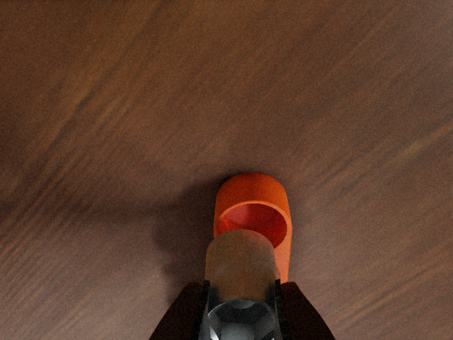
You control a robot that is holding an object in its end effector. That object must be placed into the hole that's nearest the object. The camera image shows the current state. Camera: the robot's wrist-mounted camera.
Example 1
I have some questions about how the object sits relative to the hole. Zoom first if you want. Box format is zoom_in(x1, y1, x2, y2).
zoom_in(180, 140, 380, 340)
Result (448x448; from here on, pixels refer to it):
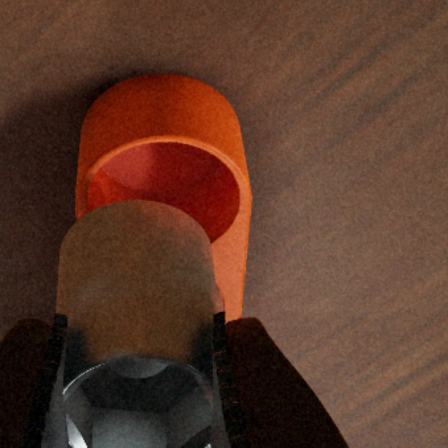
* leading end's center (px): [135, 255]
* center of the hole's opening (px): [163, 201]
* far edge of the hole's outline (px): [164, 255]
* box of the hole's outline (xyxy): [88, 143, 238, 255]
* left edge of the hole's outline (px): [87, 203]
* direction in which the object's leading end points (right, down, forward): [0.00, -0.54, 0.84]
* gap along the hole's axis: 5 mm
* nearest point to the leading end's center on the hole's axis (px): [164, 234]
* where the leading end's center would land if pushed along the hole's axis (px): [135, 222]
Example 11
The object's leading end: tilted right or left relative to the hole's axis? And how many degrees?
left, 0.7°
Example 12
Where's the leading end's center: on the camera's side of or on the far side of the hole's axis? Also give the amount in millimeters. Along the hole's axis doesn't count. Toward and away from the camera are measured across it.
far side, 3 mm
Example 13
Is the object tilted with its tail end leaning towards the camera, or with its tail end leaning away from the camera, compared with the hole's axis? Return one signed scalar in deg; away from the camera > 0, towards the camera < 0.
-2.7
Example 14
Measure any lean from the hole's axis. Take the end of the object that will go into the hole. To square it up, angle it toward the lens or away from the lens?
Toward the lens
